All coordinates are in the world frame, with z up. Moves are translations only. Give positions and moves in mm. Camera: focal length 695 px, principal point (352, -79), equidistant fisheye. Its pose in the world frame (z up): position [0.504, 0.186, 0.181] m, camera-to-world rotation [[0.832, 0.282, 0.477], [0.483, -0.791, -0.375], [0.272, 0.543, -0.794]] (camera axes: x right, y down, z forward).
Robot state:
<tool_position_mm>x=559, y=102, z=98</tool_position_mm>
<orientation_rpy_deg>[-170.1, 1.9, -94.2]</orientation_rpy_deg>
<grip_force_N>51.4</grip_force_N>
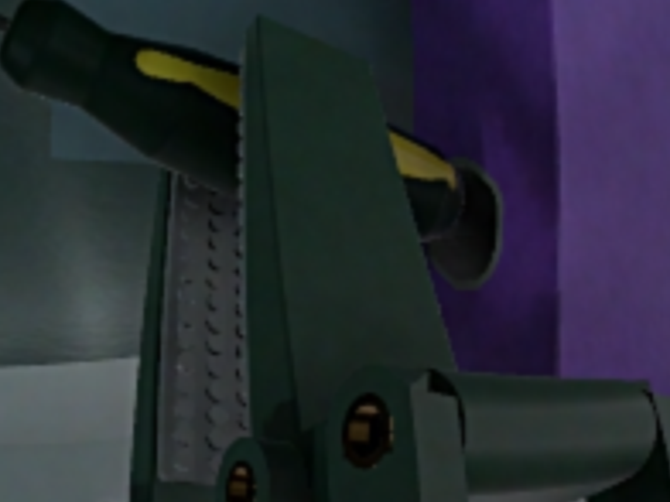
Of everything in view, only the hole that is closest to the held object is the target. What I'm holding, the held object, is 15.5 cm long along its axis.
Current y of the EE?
102
